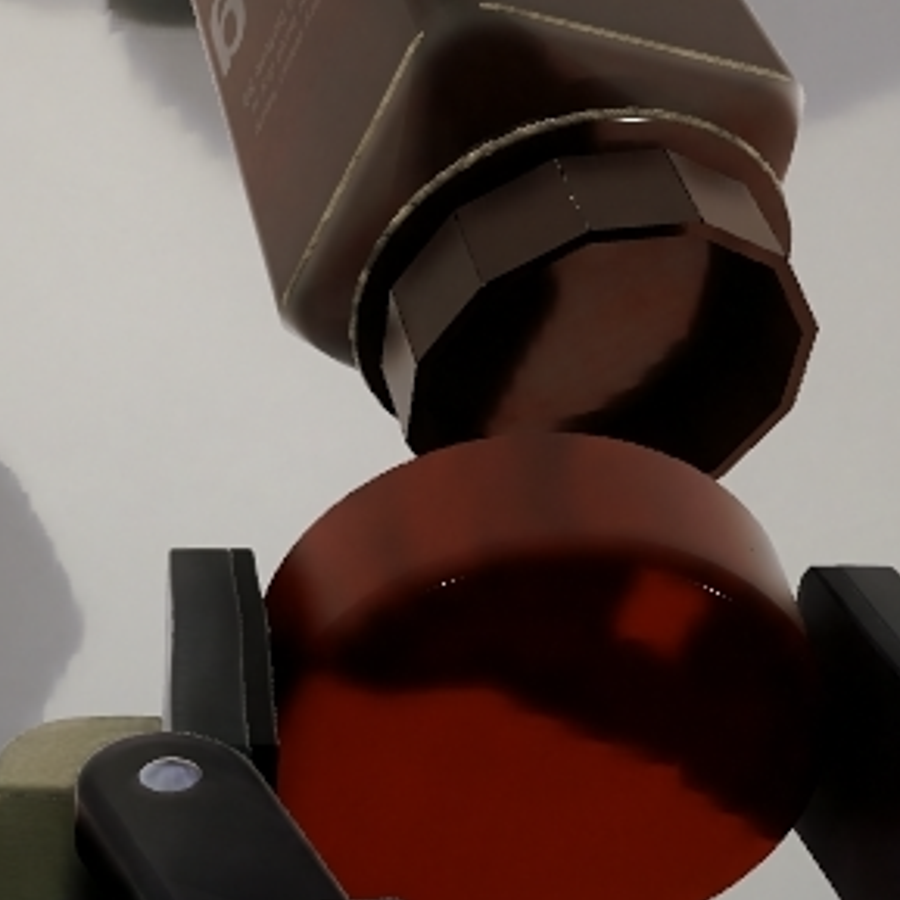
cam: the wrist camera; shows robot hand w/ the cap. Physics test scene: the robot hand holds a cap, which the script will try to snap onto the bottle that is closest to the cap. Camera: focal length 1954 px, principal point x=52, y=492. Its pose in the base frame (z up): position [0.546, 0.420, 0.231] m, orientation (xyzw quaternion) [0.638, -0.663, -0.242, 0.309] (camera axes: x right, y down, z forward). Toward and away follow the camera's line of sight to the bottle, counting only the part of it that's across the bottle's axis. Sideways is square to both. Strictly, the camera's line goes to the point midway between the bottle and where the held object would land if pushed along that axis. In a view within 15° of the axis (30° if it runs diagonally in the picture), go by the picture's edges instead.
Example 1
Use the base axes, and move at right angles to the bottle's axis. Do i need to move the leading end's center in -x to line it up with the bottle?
no
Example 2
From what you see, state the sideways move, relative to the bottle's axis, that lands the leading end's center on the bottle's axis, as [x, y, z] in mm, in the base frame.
[4.1, -15.2, 0.0]
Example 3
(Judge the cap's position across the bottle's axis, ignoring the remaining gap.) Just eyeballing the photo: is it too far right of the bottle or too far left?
It's too far left.
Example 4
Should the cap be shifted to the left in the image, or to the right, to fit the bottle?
It should be shifted to the right.
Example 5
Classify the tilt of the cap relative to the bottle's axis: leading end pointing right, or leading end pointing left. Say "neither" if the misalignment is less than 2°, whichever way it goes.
right
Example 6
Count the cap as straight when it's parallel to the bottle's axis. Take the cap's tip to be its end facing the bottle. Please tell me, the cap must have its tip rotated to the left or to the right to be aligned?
To the left.
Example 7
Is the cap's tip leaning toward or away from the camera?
It's leaning away from the camera.
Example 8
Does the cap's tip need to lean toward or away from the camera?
It needs to lean toward the camera.
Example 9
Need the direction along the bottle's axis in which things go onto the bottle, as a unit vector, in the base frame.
[0.00, 0.00, -1.00]
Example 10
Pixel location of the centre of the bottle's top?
x=610, y=387
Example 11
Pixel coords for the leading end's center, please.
x=516, y=649
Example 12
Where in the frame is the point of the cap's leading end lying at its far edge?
x=588, y=825
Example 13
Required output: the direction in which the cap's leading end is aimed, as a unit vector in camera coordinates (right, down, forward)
[0.05, -0.57, 0.82]
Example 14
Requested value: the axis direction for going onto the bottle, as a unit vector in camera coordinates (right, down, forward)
[-0.10, -0.71, 0.69]
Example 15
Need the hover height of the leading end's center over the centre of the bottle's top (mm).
26.3
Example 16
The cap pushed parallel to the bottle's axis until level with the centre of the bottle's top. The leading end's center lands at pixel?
x=441, y=430
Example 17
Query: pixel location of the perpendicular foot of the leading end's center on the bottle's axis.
x=705, y=604
